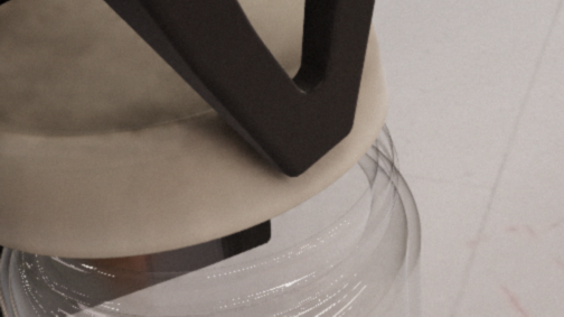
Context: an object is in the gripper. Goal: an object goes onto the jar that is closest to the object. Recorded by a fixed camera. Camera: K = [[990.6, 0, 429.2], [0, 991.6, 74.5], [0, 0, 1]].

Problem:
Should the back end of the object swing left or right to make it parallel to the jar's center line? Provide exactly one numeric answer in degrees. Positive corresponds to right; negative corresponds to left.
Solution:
4

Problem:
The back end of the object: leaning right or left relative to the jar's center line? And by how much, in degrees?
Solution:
Left, 4°

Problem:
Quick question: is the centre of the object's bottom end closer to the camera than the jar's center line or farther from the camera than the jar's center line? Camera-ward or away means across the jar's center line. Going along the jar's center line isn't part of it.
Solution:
Farther

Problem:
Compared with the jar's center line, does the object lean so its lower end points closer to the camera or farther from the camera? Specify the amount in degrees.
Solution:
Closer, 3°
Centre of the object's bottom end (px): [173, 119]
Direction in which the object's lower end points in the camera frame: [0.08, 0.87, 0.48]
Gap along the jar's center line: 5.6 mm
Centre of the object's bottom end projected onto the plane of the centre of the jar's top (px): [177, 143]
